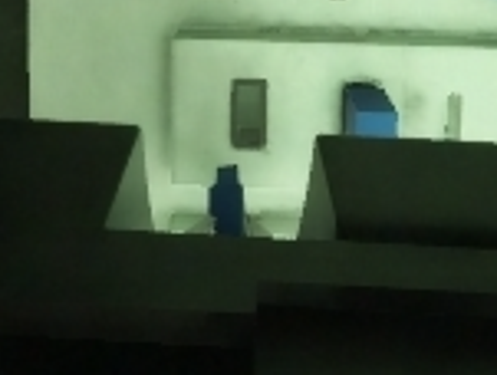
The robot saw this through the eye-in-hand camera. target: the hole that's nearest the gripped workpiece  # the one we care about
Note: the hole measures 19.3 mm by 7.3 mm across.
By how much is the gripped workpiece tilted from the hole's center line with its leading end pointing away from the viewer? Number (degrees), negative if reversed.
-1
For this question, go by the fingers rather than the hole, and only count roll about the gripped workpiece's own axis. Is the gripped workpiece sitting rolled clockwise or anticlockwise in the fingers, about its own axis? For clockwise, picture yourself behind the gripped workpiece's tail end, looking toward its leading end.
anticlockwise
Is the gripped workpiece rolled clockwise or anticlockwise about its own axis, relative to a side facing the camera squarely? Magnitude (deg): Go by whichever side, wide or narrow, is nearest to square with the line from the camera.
9° anticlockwise
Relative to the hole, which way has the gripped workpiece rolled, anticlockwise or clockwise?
anticlockwise
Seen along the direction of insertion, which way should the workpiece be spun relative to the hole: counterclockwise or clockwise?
It should be spun clockwise.
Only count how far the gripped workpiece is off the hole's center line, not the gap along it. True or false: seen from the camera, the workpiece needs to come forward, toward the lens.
True
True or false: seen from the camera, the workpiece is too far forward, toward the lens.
False
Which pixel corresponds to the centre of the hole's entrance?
(248,114)
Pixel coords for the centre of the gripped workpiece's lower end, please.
(231,194)
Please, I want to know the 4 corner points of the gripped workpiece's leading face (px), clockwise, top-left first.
(216,166), (238,164), (245,221), (224,223)
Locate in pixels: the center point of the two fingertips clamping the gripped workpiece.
(227,231)
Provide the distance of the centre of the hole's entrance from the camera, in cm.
18.2 cm
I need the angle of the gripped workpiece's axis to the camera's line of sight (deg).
37
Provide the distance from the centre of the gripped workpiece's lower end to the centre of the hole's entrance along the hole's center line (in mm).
14.5
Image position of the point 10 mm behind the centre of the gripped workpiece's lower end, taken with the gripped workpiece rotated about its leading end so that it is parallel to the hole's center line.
(229,218)
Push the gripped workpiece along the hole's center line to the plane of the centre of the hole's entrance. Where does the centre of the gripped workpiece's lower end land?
(232,164)
